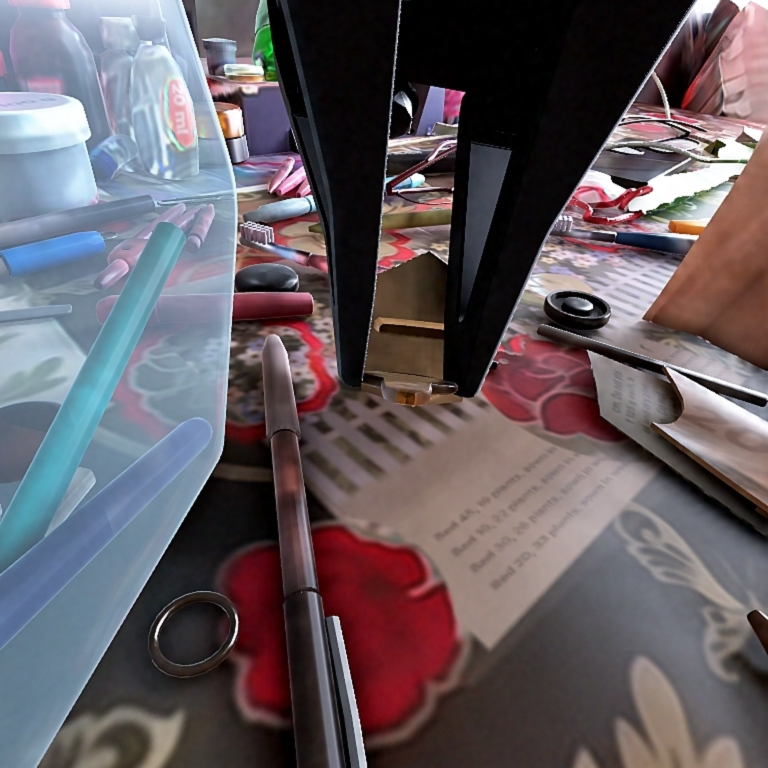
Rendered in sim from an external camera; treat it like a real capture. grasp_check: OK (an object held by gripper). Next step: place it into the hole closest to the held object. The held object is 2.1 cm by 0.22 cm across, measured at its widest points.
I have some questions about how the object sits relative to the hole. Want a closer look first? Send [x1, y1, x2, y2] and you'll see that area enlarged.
[290, 240, 530, 480]
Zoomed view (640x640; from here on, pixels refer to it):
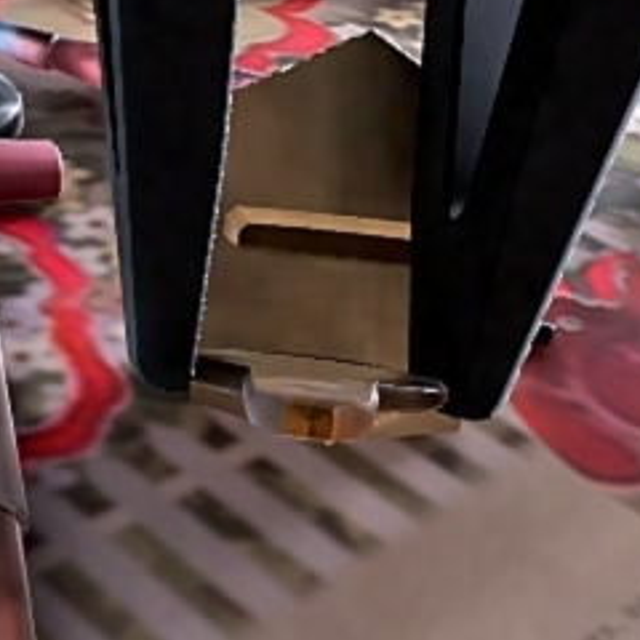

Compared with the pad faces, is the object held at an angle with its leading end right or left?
Right

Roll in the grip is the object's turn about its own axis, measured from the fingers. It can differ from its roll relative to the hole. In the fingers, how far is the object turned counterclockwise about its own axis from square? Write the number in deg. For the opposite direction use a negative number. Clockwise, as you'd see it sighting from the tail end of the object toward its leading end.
-1

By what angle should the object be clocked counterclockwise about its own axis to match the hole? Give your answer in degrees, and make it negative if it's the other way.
1

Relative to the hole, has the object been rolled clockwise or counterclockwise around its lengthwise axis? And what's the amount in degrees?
Clockwise, 1 deg

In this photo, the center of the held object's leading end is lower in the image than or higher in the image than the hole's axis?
Lower

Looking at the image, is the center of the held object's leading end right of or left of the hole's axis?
Left

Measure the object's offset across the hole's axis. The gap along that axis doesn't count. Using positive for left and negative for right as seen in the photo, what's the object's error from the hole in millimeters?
+3.4 mm

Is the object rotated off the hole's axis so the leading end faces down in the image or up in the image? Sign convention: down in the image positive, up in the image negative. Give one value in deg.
-1

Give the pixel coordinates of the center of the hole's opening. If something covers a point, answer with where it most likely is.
(349, 237)

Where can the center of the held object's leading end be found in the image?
(311, 363)

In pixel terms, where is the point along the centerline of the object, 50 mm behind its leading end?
(309, 412)

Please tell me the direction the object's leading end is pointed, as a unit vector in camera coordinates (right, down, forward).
[0.04, -0.07, 1.00]

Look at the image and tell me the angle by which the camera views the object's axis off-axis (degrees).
3 deg

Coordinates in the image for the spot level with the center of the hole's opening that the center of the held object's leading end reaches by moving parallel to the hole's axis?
(311, 363)

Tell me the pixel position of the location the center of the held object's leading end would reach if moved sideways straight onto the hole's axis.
(349, 237)

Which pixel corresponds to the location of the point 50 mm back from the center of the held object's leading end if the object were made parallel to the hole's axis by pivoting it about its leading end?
(304, 391)

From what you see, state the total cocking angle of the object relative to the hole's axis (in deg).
1 deg
